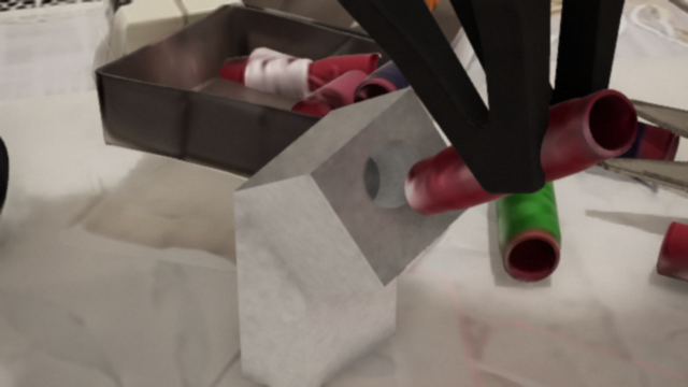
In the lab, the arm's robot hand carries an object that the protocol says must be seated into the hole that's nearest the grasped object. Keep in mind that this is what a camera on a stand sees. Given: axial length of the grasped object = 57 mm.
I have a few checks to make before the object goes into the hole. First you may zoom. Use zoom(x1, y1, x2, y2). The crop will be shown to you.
zoom(300, 40, 630, 370)
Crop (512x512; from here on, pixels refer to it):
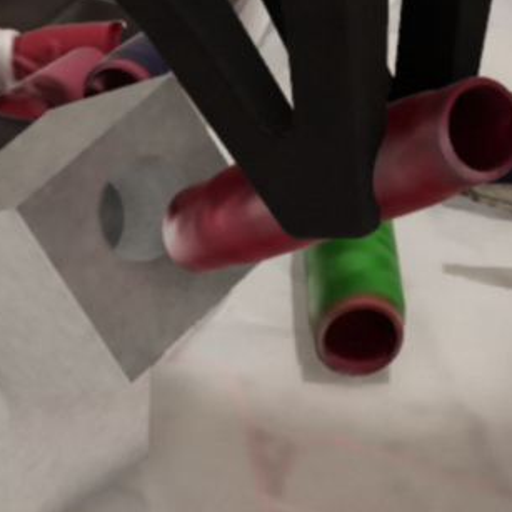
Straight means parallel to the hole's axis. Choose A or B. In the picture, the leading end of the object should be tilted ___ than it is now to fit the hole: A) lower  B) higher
B
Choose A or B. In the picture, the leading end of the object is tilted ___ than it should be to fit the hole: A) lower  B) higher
A
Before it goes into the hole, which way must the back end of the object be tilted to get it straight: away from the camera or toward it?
The back end must be tilted 2° toward the camera.
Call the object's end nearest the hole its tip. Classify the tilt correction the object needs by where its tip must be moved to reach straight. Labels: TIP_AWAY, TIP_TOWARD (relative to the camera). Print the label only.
TIP_AWAY
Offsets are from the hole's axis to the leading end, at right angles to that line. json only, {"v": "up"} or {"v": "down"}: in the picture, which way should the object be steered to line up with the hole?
{"v": "up"}
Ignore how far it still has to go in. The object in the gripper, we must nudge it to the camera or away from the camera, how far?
To the camera, 5 mm.
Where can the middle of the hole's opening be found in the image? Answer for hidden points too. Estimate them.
(145, 207)
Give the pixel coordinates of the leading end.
(201, 228)
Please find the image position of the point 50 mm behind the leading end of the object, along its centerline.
(443, 142)
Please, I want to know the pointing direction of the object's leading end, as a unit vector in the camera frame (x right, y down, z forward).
[-0.55, 0.21, 0.81]
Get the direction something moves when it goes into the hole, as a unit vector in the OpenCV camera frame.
[-0.54, 0.11, 0.84]
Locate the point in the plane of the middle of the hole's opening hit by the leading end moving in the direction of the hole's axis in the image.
(179, 232)
